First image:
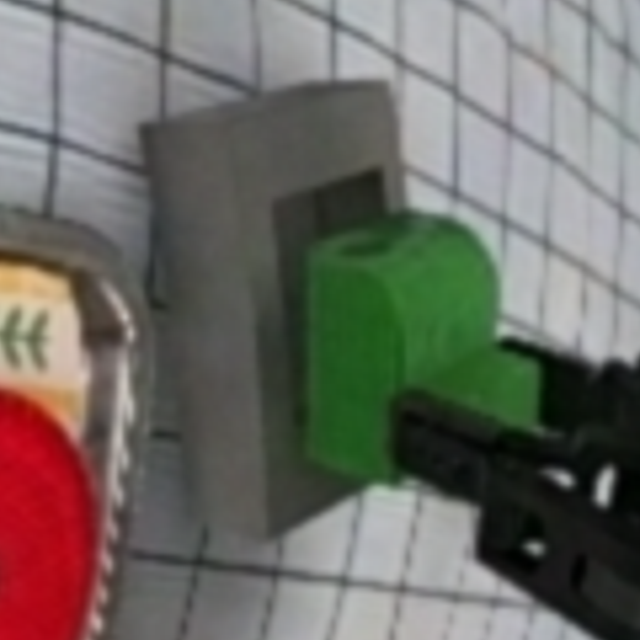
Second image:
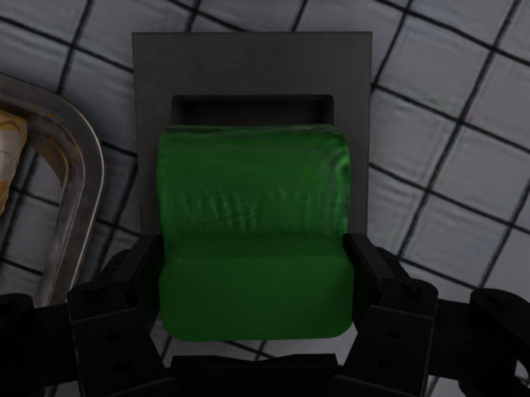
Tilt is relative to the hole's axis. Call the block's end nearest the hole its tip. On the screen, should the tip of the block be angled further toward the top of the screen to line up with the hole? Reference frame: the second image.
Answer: No

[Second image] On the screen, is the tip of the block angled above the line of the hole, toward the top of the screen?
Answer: Yes

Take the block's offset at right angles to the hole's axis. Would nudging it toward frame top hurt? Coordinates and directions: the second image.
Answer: No

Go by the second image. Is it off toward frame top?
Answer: No

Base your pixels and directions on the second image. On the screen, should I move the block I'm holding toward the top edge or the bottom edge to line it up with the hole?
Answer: top

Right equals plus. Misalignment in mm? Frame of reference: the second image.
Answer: -0.7 mm

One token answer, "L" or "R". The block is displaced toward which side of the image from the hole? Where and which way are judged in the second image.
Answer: L

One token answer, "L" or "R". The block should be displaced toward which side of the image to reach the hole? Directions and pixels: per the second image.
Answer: R
